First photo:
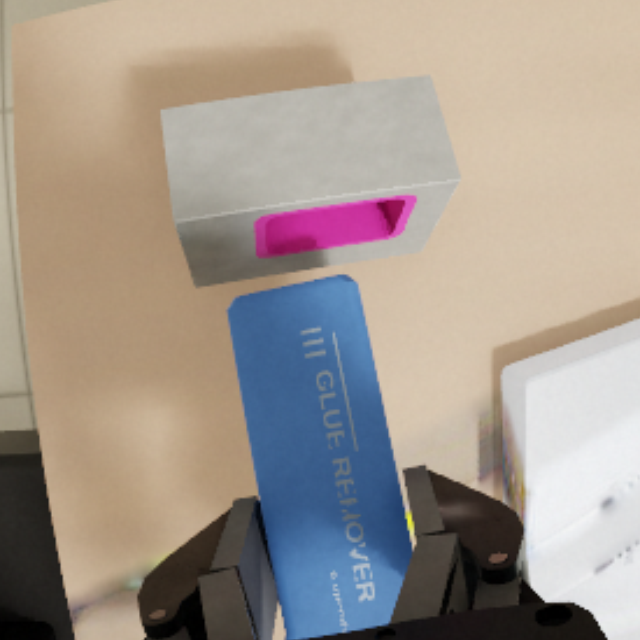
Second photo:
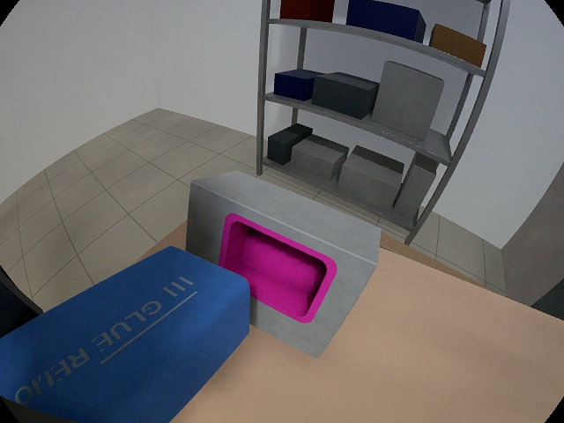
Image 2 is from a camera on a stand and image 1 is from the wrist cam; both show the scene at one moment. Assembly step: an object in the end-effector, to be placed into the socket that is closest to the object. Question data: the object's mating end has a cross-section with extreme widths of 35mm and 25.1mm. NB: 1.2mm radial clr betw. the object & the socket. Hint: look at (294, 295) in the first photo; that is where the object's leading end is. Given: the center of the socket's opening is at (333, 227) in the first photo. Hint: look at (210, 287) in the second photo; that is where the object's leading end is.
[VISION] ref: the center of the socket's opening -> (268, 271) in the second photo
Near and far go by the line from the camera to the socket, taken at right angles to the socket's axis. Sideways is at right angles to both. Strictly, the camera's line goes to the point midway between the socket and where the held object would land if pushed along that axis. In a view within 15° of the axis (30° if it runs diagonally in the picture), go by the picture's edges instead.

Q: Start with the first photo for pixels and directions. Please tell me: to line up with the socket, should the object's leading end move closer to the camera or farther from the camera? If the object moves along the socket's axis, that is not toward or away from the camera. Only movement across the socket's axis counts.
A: Closer
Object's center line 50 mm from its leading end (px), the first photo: (329, 477)
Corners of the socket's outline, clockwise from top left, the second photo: (232, 217), (330, 264), (303, 319), (222, 275)
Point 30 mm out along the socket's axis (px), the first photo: (355, 332)
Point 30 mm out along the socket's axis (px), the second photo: (216, 322)
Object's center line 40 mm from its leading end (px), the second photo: (116, 359)
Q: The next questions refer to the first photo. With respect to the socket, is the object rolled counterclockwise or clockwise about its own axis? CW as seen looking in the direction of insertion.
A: Counterclockwise
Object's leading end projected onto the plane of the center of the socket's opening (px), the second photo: (235, 267)
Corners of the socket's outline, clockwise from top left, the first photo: (265, 218), (408, 197), (391, 236), (266, 255)
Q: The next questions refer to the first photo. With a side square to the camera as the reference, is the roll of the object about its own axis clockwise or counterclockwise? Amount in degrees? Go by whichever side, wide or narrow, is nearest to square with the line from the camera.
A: Counterclockwise, 5°
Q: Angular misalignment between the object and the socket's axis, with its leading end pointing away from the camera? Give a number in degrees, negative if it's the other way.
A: -1
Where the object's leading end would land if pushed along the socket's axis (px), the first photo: (284, 243)
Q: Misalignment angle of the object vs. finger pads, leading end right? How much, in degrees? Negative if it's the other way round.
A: -1
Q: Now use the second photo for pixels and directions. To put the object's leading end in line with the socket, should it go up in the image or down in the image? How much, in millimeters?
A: Down, 9.3 mm
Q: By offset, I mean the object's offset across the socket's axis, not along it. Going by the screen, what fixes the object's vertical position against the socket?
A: Bring it lower
